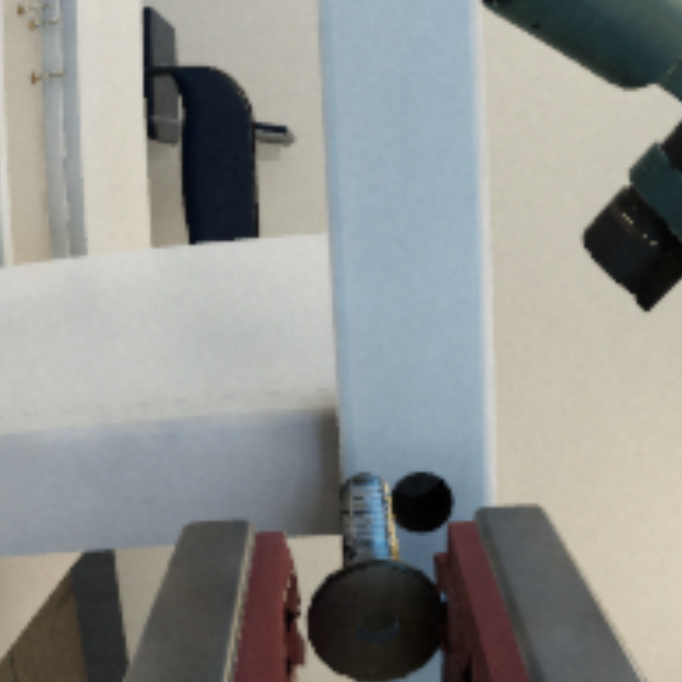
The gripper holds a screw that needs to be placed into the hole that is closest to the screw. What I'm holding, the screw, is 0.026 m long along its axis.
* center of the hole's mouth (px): (421, 503)
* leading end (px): (364, 493)
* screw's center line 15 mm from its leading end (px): (370, 561)
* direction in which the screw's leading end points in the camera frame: [-0.06, -0.42, 0.90]
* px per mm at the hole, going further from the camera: 9.6
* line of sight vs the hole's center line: 18°
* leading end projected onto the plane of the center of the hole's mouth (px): (363, 488)
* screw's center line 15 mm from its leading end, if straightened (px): (366, 548)
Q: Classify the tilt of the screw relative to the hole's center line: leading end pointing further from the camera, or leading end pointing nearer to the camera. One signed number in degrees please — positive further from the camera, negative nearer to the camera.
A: -5
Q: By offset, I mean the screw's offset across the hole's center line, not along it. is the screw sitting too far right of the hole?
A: no
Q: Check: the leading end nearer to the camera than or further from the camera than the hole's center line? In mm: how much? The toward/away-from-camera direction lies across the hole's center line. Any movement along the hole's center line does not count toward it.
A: 2.2 mm nearer
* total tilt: 5°
